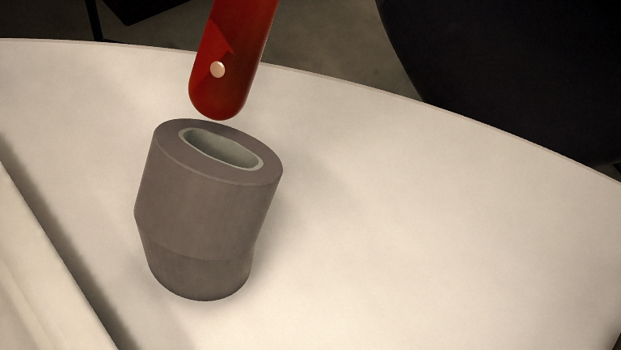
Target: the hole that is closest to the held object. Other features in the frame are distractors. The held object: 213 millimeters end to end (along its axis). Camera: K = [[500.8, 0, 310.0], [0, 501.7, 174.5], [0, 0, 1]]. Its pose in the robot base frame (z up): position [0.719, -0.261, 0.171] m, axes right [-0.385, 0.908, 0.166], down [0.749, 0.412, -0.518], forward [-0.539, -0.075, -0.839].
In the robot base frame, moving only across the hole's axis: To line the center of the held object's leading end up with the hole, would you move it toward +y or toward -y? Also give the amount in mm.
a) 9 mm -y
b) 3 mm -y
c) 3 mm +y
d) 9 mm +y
d
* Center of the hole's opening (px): [221, 148]
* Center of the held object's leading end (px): [209, 117]
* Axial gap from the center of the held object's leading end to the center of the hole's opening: 4 mm
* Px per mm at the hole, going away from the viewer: 1.4
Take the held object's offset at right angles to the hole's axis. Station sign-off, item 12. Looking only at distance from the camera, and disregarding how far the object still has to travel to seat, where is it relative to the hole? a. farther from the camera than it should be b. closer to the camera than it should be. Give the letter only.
a
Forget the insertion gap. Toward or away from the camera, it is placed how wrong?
Too far away from the camera
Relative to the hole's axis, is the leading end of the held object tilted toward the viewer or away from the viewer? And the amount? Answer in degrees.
Away, 0.5 degrees
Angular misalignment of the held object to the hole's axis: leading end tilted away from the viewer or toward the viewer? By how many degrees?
Away, 0.5 degrees
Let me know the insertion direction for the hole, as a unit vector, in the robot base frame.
[0.56, 0.00, -0.83]
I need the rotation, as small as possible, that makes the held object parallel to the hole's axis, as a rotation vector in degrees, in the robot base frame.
[1, 0, 0]
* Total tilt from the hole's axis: 0.8 degrees
